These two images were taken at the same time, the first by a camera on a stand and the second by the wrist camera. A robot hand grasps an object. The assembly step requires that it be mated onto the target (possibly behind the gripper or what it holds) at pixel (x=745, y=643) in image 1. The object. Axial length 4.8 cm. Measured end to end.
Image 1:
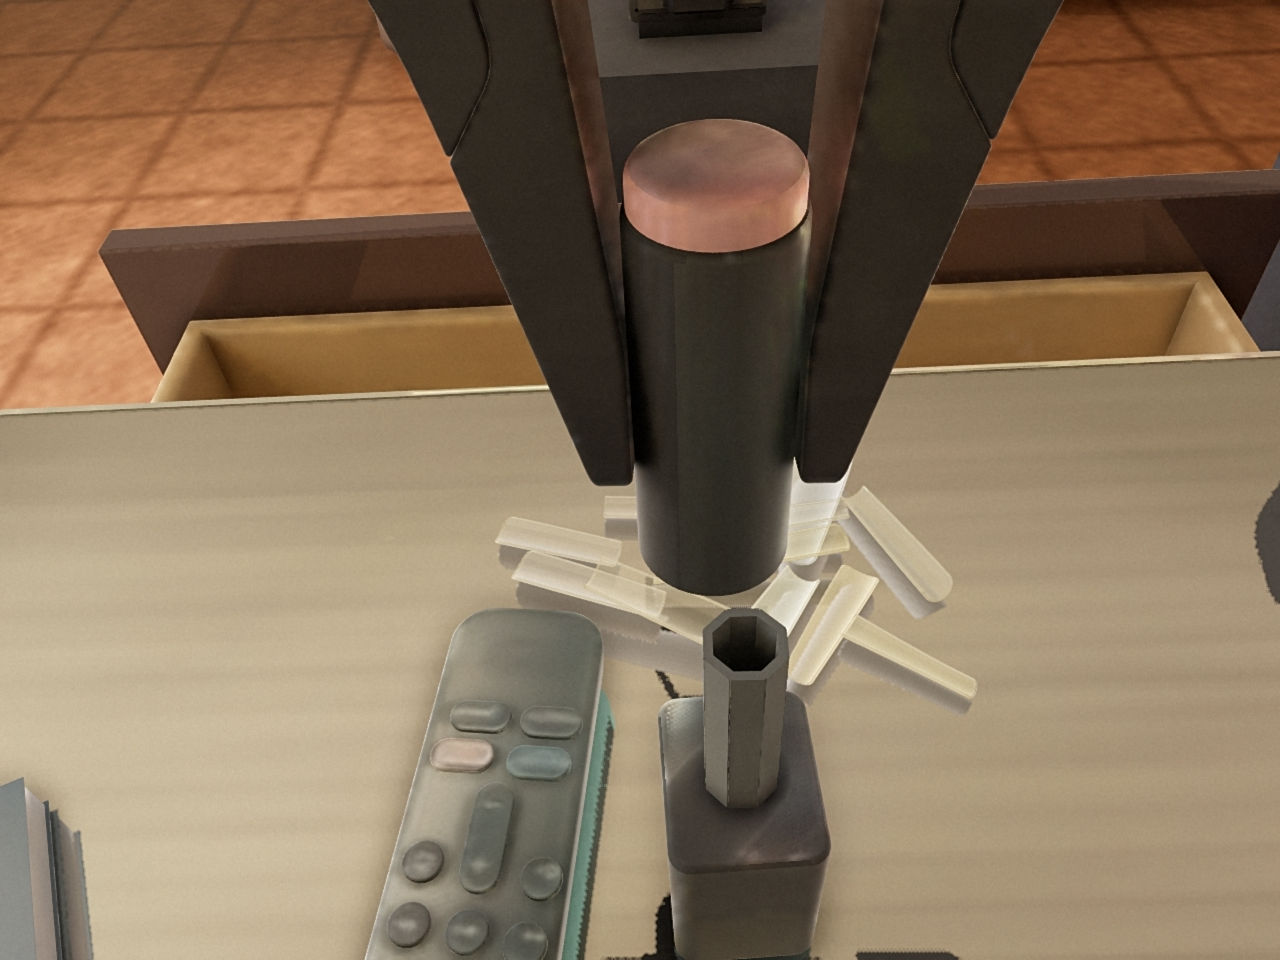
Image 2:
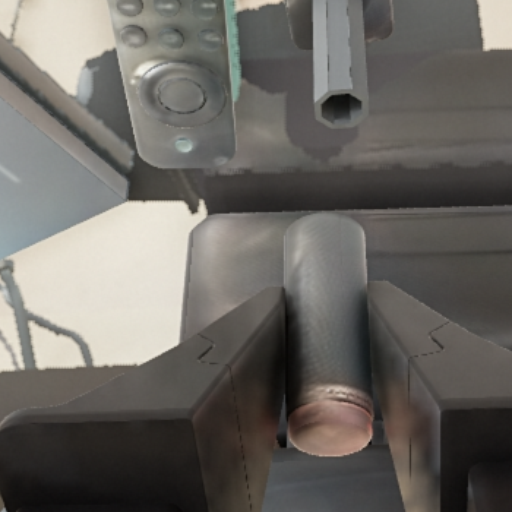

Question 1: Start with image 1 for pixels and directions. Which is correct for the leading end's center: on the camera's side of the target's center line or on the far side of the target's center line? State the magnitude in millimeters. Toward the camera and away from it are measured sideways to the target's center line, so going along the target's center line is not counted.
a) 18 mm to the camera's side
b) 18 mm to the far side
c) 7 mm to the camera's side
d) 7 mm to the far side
c
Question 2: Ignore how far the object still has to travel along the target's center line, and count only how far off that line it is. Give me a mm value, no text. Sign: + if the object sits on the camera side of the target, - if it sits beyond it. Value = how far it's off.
7
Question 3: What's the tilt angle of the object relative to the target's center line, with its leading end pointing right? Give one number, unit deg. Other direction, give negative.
0
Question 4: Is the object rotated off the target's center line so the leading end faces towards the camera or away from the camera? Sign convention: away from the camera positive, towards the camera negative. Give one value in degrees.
-1
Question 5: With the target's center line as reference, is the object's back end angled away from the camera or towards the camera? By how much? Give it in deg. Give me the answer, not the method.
Away, 1°
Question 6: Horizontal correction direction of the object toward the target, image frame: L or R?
R
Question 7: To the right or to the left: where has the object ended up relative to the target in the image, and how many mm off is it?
To the left, 4 mm
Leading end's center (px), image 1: (712, 536)
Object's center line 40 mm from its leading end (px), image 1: (715, 234)
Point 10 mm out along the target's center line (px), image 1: (747, 601)
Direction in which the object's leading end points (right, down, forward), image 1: [0.05, 0.69, 0.72]
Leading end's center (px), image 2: (324, 238)
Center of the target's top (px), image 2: (341, 109)
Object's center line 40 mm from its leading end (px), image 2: (329, 405)
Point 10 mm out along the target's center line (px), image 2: (342, 141)
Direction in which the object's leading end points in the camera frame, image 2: [0.04, -0.81, 0.59]
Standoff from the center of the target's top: 32 mm
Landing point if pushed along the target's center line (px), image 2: (322, 131)
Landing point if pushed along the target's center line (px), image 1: (713, 684)
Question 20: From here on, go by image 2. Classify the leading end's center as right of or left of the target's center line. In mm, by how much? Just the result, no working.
Left, 5 mm
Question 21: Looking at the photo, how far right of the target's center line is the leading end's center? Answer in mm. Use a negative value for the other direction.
-5
